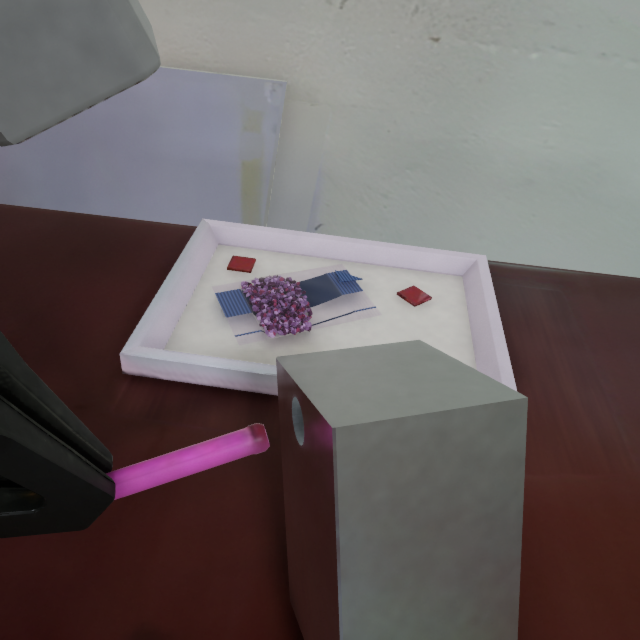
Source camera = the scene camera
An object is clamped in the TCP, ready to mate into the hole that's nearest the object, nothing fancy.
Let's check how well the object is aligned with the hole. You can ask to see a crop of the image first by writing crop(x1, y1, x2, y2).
crop(130, 300, 330, 500)
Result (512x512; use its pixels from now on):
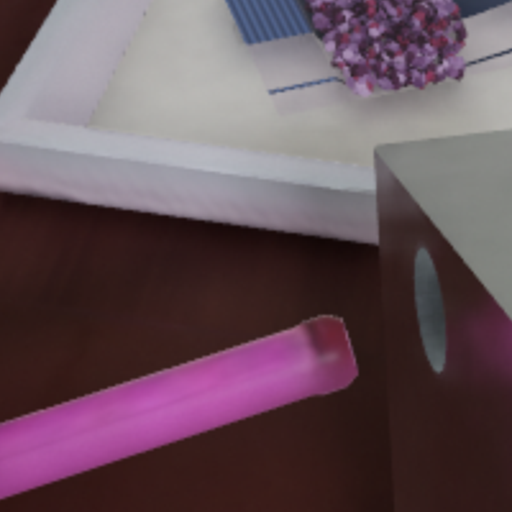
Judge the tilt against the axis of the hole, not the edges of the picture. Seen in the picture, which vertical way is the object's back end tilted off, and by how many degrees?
Down, 9°
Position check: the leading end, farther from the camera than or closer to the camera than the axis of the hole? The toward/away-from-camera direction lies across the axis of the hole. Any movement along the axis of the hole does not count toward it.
Farther
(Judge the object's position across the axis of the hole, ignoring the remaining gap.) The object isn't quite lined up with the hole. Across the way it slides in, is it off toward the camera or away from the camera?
away
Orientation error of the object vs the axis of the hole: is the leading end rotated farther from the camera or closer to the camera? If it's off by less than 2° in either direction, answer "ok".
Closer
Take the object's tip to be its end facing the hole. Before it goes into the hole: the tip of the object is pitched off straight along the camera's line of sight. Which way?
Toward the lens
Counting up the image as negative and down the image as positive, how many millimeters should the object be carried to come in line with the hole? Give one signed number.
-2.5 mm
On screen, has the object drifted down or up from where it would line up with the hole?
Down
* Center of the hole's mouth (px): (429, 309)
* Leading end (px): (350, 346)
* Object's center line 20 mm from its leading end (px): (163, 407)
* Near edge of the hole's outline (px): (443, 307)
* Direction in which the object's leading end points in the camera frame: [0.95, -0.29, 0.11]
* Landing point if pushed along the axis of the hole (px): (426, 334)
